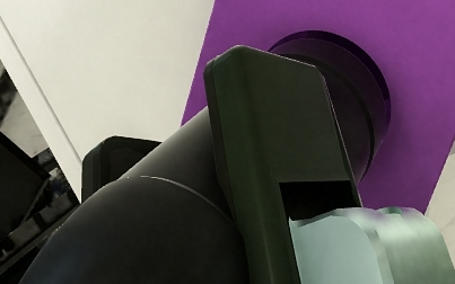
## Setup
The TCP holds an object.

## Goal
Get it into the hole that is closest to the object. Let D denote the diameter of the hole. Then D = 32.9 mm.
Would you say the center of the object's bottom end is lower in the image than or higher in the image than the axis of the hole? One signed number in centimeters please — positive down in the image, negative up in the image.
0.02

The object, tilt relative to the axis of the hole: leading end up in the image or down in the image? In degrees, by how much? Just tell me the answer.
2 degrees up

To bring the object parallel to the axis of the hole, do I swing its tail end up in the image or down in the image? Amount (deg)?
2 degrees up
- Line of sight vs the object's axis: 33 degrees
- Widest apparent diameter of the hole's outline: 147 px
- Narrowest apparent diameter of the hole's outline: 128 px
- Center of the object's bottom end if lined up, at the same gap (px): (318, 102)
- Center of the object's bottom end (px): (319, 103)

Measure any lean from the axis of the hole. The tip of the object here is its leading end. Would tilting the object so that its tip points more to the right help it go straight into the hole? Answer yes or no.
no

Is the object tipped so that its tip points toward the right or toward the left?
Its tip points toward the right.
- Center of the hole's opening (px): (319, 100)
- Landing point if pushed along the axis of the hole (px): (320, 101)
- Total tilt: 3 degrees
